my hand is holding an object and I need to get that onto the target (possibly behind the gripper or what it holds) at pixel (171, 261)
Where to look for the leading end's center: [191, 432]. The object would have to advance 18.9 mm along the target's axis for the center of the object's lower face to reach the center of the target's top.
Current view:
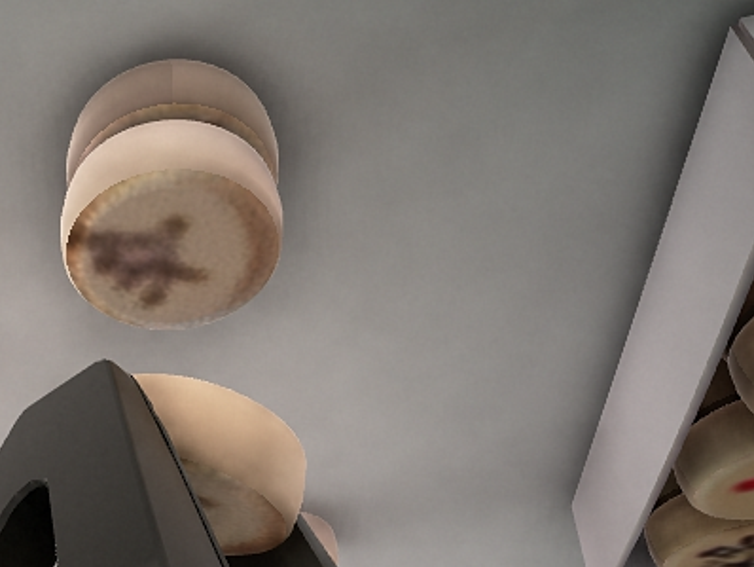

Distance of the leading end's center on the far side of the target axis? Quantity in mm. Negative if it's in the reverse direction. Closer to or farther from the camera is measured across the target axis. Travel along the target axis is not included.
+8.5
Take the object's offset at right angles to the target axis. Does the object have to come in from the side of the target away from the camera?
Yes
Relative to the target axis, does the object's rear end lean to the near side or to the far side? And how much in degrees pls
Far side, 6.6°
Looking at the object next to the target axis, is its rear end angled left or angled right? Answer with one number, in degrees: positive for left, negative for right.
+16.6
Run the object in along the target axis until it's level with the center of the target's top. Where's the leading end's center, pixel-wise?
[185, 311]
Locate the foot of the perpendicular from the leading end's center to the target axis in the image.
[176, 386]
